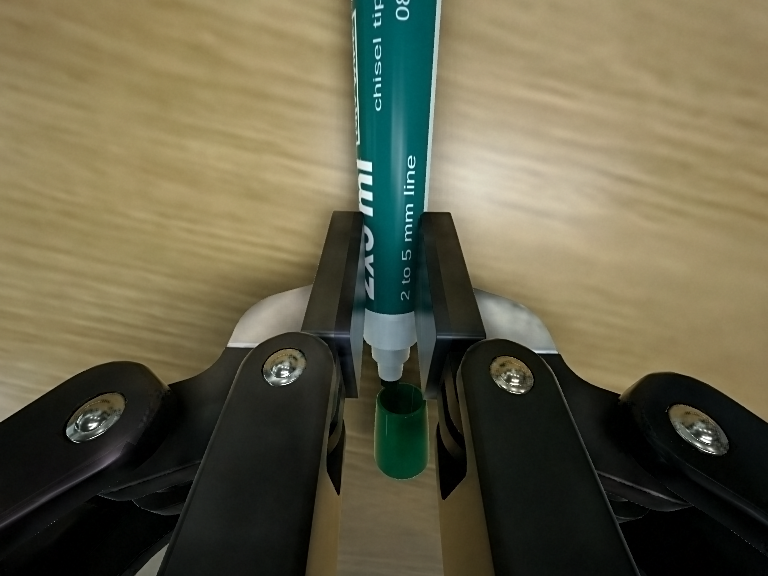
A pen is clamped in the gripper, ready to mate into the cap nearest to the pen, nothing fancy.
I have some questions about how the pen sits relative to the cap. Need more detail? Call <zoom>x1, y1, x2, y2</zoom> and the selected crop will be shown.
<zoom>300, 270, 460, 430</zoom>
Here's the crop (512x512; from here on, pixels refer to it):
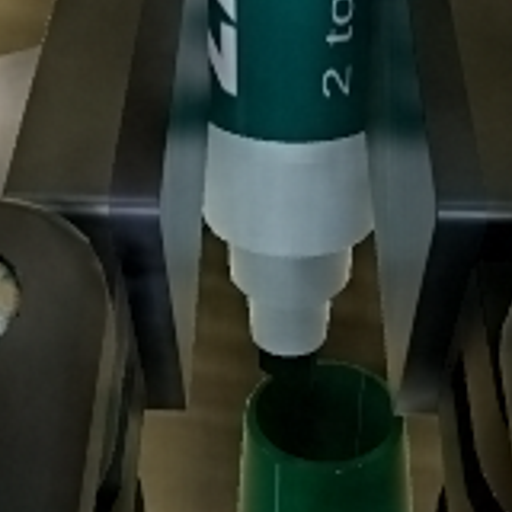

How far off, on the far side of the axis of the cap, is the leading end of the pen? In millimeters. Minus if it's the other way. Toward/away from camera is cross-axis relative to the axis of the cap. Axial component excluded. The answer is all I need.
1.4

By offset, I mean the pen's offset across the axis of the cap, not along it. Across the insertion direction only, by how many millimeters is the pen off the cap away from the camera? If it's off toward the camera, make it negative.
+1.4 mm

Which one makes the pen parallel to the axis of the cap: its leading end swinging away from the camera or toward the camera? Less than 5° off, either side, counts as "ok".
ok

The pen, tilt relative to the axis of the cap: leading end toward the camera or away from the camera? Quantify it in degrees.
1° away

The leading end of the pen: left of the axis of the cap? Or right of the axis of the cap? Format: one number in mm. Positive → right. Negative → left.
-2.6

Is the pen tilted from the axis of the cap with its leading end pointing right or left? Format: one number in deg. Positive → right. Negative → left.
-1
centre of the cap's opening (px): (324, 409)
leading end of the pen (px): (298, 384)
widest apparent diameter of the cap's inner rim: 139 px
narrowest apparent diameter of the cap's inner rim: 96 px
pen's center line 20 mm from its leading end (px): (301, 205)
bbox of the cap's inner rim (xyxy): [256, 365, 394, 461]
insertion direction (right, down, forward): [0.02, 0.94, 0.33]
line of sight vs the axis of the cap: 50°
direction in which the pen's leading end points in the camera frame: [-0.01, 0.94, 0.35]
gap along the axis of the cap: 1.9 mm
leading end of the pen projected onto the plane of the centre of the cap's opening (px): (298, 399)
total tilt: 2°
